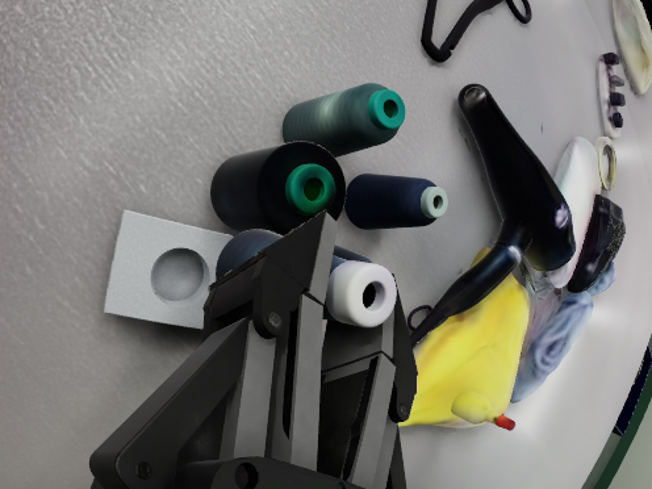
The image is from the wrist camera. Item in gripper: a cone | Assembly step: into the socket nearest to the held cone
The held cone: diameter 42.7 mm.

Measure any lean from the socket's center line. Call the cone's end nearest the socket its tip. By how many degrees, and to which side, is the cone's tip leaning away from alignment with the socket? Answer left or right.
3 degrees, left

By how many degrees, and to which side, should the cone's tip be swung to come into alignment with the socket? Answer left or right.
3 degrees, right

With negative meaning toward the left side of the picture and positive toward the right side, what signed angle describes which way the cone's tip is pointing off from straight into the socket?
-3°

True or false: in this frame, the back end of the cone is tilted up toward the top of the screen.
True

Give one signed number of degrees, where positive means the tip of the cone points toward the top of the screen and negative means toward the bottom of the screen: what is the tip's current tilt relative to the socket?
-4

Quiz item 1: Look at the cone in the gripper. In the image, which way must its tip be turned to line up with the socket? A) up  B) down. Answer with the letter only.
A

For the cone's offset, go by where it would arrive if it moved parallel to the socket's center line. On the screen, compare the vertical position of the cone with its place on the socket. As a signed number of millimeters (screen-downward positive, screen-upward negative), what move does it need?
+20.2 mm

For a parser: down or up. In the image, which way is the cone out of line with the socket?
up

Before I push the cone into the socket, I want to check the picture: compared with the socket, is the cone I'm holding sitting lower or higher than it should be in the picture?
higher

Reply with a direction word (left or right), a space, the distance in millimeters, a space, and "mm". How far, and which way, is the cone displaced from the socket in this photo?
right 20.1 mm

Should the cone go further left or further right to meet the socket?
left

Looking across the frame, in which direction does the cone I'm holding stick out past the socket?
To the right.
